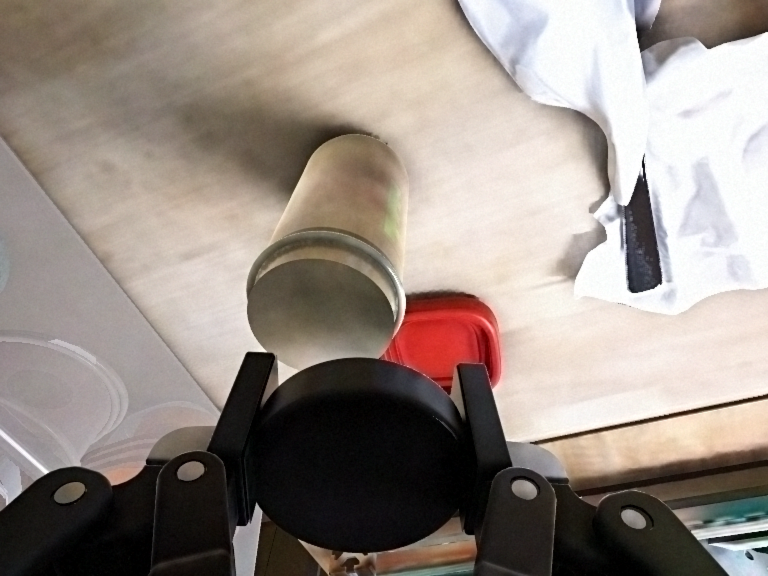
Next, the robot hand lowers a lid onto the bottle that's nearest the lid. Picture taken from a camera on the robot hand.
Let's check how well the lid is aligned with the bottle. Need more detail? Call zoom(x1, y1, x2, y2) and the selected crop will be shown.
zoom(170, 130, 610, 570)
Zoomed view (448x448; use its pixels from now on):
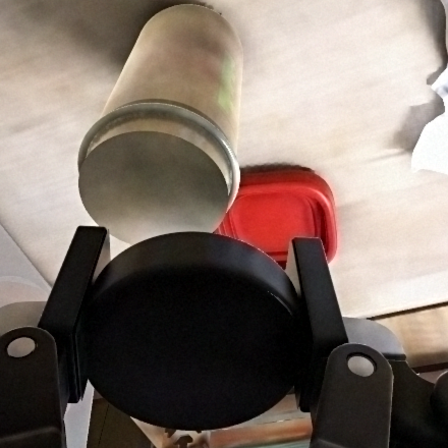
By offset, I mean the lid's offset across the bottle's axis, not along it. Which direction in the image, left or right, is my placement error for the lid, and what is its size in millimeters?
Right, 16.7 mm
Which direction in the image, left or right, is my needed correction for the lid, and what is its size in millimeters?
Left, 16.7 mm
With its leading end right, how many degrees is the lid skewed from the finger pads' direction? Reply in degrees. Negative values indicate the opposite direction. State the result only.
0.2
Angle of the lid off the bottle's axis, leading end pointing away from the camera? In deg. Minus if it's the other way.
8.6
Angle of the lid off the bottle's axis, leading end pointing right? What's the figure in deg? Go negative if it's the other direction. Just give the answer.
-2.3
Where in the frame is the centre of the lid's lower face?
(194, 318)
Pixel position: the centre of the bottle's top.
(153, 195)
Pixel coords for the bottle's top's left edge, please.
(77, 180)
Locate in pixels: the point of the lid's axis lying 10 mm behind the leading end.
(192, 351)
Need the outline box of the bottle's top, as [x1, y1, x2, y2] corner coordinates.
[78, 131, 228, 249]
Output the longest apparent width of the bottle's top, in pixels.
152
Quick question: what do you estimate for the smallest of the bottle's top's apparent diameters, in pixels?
116
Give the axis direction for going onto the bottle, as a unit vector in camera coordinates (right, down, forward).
[0.07, -0.57, 0.82]
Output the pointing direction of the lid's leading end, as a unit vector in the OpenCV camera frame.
[0.00, -0.45, 0.89]
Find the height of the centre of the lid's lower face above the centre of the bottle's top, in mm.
42.0
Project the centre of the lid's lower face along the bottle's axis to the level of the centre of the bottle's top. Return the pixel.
(208, 204)
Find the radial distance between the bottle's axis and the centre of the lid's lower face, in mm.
16.7
